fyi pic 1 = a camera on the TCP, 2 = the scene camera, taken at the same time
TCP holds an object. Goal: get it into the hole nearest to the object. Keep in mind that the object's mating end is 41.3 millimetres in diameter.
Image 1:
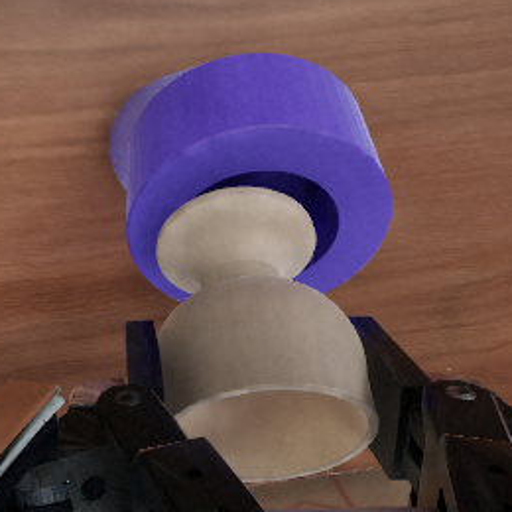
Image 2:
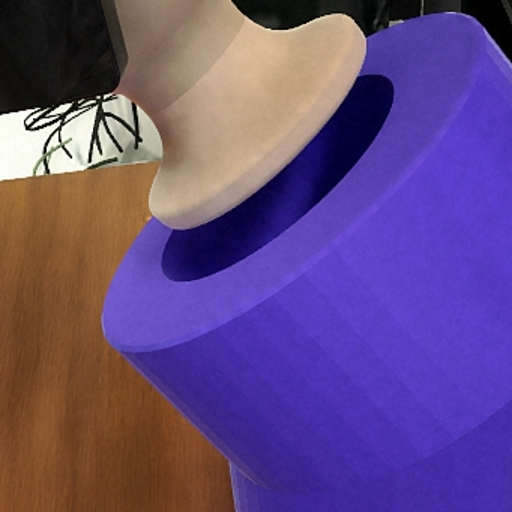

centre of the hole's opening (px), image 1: [255, 233]
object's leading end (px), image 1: [233, 240]
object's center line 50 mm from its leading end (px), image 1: [260, 408]
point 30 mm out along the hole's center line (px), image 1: [270, 319]
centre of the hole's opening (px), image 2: [269, 177]
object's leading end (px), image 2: [262, 133]
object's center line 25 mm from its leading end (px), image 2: [149, 19]
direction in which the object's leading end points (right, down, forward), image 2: [0.73, 0.63, 0.26]
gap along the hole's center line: 4.3 mm
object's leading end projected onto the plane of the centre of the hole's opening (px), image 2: [279, 153]
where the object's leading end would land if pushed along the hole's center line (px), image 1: [231, 229]
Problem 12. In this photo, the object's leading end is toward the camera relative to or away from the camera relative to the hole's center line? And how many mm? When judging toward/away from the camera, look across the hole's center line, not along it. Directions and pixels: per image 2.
away, 5.9 mm
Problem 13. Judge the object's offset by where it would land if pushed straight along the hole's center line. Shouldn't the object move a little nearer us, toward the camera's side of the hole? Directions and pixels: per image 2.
Yes
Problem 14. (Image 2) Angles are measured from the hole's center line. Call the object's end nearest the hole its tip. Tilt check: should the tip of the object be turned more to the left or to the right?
left
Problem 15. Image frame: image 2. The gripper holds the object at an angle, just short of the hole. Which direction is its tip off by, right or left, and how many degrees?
Right, 3 degrees
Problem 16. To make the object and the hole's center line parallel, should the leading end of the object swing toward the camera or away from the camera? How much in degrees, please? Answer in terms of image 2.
toward, 1°
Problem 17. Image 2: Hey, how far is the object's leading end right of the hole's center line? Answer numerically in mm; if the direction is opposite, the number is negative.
+3.4
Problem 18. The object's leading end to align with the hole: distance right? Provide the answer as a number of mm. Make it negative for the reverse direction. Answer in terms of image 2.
-3.4
